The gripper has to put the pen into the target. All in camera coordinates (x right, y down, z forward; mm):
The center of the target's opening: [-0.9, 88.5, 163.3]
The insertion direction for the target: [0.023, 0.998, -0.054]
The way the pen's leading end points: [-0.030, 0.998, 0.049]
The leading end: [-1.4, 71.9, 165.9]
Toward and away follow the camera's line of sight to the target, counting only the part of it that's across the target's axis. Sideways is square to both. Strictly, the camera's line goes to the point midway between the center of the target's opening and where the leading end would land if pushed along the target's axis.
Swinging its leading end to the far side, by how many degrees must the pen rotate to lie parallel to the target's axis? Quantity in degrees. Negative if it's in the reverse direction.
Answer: -6
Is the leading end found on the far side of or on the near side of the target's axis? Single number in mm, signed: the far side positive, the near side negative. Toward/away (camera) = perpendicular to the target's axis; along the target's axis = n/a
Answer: +1.7
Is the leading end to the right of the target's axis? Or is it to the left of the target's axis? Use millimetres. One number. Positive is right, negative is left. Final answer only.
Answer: -0.1
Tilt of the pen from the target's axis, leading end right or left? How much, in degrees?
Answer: Left, 3°
